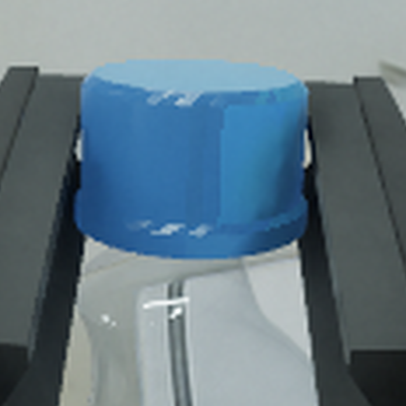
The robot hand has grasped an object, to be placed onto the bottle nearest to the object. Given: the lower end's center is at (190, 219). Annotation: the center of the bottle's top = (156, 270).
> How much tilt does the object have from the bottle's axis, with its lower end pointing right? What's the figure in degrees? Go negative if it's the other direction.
-16.7

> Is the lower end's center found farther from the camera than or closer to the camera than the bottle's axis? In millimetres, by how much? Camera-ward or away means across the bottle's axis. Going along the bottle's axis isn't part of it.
closer, 2.8 mm

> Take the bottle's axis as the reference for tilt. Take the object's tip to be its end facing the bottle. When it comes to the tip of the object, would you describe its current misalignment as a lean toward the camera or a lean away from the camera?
Toward

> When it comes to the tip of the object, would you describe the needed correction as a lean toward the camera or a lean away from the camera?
Away
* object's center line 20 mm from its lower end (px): (195, 79)
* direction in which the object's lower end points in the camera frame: [-0.05, 0.96, 0.26]
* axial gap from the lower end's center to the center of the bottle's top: 8.1 mm
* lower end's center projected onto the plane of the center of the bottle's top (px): (204, 266)
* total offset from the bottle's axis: 7.5 mm
